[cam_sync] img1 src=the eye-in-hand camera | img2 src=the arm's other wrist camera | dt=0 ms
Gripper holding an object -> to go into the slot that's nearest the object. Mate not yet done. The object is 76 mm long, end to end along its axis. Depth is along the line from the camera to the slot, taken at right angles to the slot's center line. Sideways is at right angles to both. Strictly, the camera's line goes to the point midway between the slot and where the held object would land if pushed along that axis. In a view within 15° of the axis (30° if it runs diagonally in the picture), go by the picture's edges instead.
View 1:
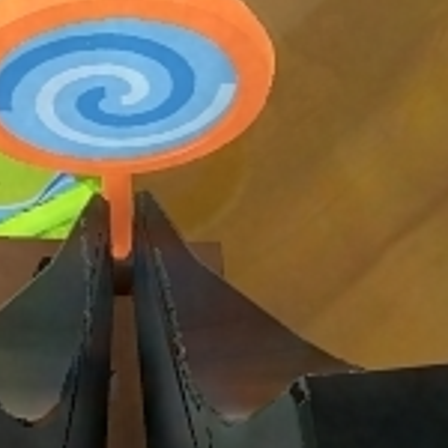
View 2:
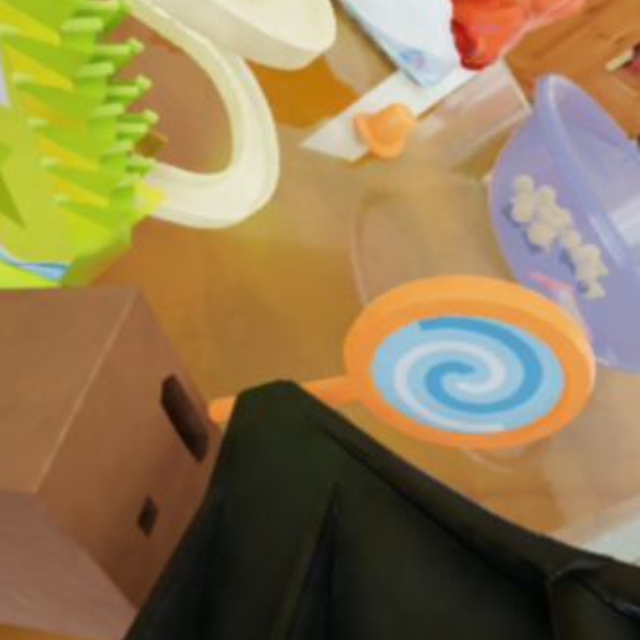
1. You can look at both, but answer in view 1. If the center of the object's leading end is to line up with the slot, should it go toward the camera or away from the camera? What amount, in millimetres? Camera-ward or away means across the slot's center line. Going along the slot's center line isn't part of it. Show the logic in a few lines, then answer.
View 1: leading end at [118, 249], slot at [98, 276]
View 2: leading end at [210, 412], slot at [186, 419]
Let g be the gap along the axis, d the offset away from view 1's camera, and s the offset to the right in view 1
s ≈ 0.9 mm
In view 1 it looks 6.2 mm out along the axis: 0.35 g + 0.94 d - 0.01 s = 6.2
In view 2 it looks 5.0 mm out along the axis: 0.88 g + 0.43 d + 0.22 s = 5.0
Solving: g = 2.7 mm, d = 5.6 mm
=> 5.6 mm toward

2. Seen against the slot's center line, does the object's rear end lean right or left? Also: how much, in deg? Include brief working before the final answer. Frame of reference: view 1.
Leading end at [118, 249]
50 mm back along its center line: [113, 100]
If it were straight, that would be at [188, 124]
The difference has a component of 77.9 px left
At about 7.42 px/mm, that's 77.9 / 7.42 = 10.5 mm
Its rear end leans asin(10.5 / 50) = 12° that way, so its leading end points right
=> 12° left
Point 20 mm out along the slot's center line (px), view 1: [118, 239]
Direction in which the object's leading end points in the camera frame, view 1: [0.04, 0.58, 0.81]
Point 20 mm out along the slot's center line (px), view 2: [278, 424]
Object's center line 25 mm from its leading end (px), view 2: [318, 393]
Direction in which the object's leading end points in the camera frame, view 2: [-0.85, 0.27, 0.44]
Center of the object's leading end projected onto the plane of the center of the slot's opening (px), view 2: [199, 411]
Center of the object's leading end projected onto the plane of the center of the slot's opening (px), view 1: [116, 254]

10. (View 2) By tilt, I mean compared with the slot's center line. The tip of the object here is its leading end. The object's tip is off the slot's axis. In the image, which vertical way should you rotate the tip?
Up
